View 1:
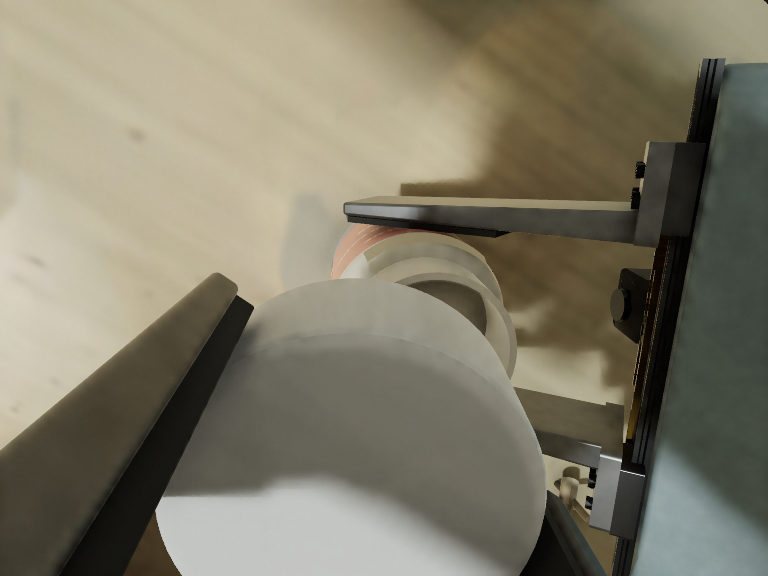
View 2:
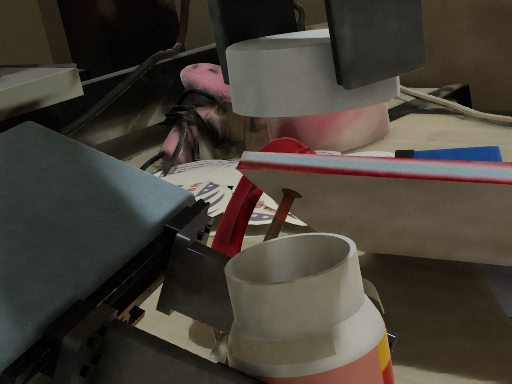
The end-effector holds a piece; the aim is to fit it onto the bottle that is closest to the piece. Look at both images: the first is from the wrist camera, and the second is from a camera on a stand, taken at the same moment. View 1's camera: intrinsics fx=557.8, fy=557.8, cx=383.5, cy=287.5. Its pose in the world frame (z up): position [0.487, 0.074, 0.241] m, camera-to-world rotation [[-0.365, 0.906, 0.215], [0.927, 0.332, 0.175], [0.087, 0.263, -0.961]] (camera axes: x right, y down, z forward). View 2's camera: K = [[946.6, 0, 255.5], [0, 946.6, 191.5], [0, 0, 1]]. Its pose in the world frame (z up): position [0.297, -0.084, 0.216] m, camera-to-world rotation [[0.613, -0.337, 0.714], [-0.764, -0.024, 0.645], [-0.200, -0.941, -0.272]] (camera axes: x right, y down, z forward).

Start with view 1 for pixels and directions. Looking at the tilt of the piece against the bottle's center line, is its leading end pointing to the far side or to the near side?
Near side

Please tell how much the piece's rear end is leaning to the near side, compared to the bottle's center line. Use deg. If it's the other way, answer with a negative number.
-2

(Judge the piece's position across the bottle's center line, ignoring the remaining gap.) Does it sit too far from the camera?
No.

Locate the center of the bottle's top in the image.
[432, 356]

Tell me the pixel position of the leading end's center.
[356, 429]

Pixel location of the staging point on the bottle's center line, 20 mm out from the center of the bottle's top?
[447, 388]

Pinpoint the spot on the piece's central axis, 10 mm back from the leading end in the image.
[353, 467]

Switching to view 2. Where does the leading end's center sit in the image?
[316, 100]

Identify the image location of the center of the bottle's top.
[289, 256]

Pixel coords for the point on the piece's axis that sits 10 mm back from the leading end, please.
[312, 68]

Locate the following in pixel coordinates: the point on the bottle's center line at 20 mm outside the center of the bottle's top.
[278, 202]

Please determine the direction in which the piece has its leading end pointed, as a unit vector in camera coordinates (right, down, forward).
[0.11, 0.96, 0.24]

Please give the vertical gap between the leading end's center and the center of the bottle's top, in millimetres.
55.5 mm

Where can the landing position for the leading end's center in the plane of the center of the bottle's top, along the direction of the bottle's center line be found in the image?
[346, 263]

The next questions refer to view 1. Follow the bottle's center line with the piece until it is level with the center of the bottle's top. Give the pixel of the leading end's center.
[347, 321]

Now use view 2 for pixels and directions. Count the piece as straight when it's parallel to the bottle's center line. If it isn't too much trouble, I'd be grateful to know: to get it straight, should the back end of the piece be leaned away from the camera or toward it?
Toward

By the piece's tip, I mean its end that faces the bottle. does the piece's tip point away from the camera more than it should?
no
